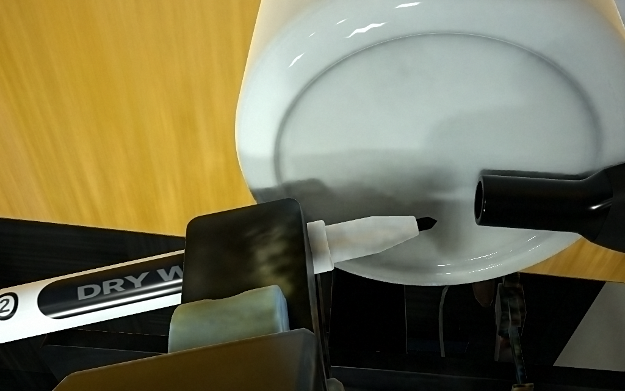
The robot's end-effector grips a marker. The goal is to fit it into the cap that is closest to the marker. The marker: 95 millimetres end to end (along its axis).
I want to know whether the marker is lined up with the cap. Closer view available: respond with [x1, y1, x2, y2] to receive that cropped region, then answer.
[270, 90, 520, 340]
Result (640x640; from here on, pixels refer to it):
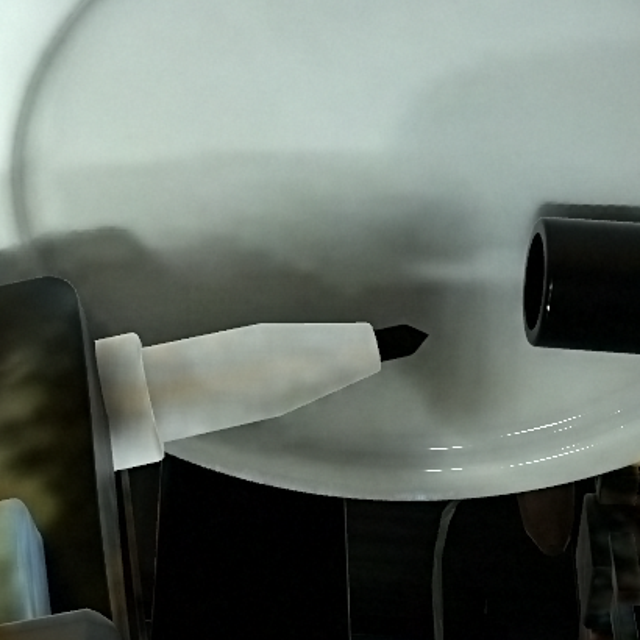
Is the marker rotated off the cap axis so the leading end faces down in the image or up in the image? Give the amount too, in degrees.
16.5 degrees up
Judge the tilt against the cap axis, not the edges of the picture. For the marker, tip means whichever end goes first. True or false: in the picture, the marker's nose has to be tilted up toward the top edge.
False
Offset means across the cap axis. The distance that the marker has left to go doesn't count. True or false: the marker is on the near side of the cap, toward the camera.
True
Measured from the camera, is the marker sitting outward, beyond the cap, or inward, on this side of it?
Inward
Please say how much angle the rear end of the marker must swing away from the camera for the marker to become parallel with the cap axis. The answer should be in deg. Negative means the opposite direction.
1.3
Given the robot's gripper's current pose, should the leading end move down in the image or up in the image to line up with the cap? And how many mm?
5 mm up
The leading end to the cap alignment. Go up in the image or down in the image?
Up
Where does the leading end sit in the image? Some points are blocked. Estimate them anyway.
(429, 334)
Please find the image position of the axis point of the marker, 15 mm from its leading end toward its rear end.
(230, 378)
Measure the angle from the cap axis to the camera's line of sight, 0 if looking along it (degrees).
79.5
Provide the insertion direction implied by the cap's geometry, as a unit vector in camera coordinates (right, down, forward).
[0.99, 0.07, -0.09]
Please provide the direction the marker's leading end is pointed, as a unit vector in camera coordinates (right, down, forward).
[0.97, -0.22, -0.06]
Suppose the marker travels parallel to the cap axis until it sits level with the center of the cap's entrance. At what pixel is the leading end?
(539, 342)
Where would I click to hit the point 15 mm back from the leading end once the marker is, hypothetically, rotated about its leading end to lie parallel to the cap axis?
(225, 320)
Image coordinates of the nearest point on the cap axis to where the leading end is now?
(427, 274)
